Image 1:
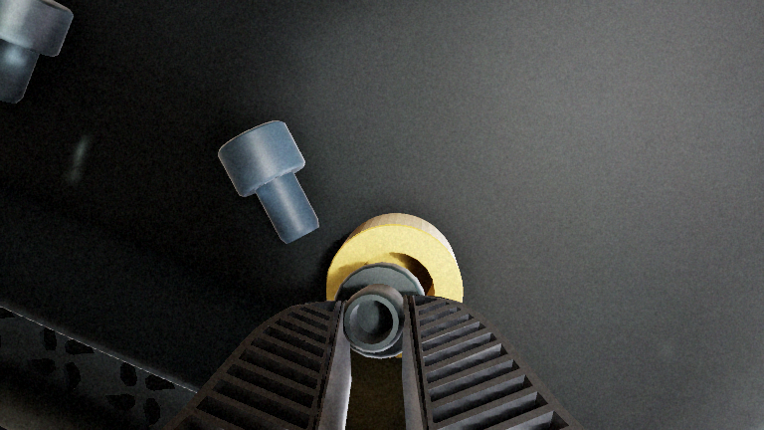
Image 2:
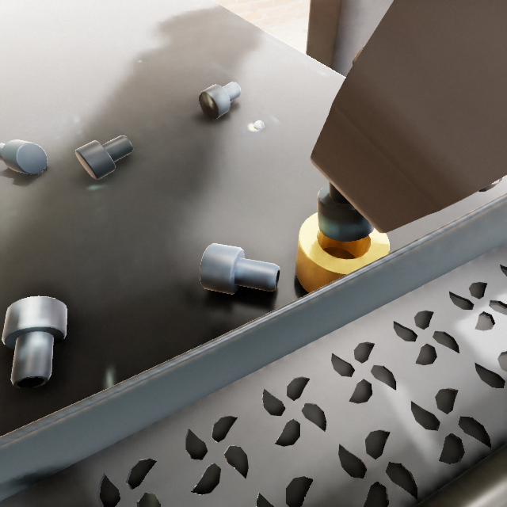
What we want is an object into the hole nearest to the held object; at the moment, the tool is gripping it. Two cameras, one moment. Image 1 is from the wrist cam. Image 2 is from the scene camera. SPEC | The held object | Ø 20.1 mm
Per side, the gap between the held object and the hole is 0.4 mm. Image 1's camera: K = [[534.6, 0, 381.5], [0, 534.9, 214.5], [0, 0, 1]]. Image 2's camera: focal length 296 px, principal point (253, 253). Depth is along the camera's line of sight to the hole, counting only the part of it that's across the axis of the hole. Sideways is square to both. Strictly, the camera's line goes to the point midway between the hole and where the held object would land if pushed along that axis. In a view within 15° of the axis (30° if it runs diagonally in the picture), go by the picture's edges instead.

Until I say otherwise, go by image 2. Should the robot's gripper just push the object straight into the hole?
No. Tilt the object's tail end 10.8 degrees to the right and 3.4 degrees nearer to the camera, pivoting on its leading end. Shift the object 0.5 mm to the right and 1.9 mm further from the camera. Then slide it straight in.
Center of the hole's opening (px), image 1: (393, 292)
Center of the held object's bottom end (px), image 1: (383, 304)
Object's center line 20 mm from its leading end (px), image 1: (376, 314)
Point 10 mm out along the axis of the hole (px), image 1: (391, 304)
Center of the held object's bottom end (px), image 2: (346, 224)
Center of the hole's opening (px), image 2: (343, 238)
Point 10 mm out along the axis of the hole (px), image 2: (348, 220)
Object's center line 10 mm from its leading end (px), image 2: (346, 202)
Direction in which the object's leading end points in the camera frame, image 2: [0.19, 0.70, 0.69]
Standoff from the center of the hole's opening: 9.6 mm
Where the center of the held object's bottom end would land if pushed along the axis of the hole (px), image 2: (341, 241)
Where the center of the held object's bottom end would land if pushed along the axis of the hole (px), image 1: (385, 293)

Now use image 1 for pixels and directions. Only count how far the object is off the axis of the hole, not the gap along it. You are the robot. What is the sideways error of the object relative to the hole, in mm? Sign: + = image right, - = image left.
-1.9 mm

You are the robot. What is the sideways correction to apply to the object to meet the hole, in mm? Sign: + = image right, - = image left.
+1.9 mm
